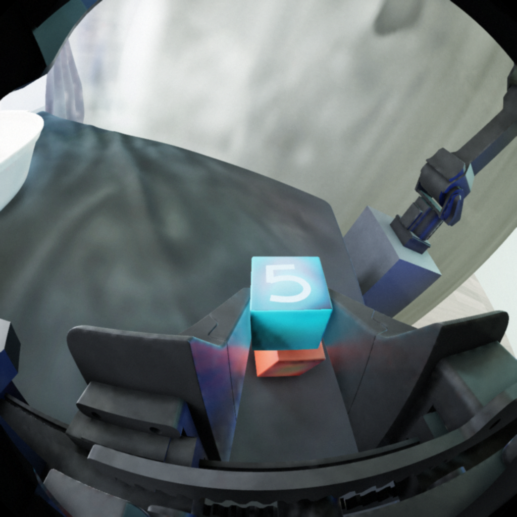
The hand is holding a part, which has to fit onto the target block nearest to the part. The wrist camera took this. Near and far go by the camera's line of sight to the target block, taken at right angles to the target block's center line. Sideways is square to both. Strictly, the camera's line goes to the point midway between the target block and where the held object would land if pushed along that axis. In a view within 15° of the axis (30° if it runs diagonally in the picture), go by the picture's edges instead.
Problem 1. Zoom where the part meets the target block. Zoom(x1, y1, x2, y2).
zoom(210, 220, 390, 400)
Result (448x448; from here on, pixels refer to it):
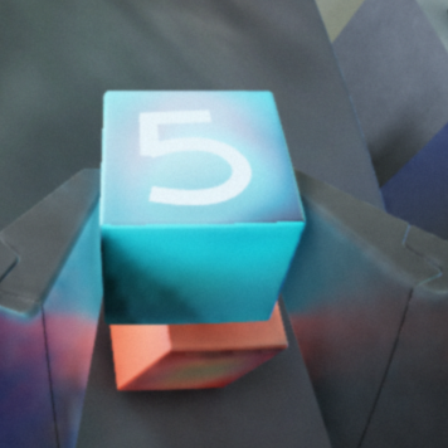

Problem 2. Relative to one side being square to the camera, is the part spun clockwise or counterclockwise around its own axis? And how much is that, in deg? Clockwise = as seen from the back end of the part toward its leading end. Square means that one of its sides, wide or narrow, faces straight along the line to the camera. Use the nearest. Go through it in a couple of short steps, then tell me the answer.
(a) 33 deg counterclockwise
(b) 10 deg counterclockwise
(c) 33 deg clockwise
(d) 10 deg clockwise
Across its leading end, its midline runs from (105, 258) to (259, 255)
Square to the camera, that would run from (107, 247) to (259, 266)
So it's rolled about 10° counterclockwise
=> b

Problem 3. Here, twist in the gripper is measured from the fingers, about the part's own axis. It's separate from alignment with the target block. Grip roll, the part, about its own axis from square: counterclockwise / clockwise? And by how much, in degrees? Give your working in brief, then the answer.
Across its leading end, its midline runs from (105, 258) to (259, 255)
Square in the fingers, that would run from (105, 258) to (259, 255)
So it's rolled about 0°
=> 0 deg

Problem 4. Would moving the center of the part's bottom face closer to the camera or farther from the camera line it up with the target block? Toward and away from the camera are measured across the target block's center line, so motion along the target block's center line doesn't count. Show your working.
Leading end at (183, 257), target block at (220, 286)
Gap along the axis ≈ 12.7 mm
Pushed straight on, it lands at (156, 285)
Its miss has a component of 44.9 px closer to the camera
Scale that way ≈ 3.66 px/mm
Offset = 44.9 / 3.66 = 12.3 mm
=> farther

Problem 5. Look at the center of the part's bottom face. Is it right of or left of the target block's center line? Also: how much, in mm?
left, 9.7 mm

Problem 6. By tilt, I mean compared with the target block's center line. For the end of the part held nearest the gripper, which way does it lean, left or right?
left

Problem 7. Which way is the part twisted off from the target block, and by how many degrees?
Clockwise, 8°

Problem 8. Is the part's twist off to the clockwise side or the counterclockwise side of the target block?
clockwise

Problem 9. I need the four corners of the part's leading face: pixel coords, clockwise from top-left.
(107, 199), (249, 198), (270, 322), (104, 326)

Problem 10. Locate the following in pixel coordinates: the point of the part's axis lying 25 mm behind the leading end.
(194, 170)

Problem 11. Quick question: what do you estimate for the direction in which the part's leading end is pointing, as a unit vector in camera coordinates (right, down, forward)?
[0.00, 0.76, 0.65]

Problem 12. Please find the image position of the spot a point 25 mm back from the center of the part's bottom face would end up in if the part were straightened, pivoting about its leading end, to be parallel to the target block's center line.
(249, 185)

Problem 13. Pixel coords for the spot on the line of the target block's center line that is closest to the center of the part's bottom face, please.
(250, 259)

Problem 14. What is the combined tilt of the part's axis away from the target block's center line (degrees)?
22 deg
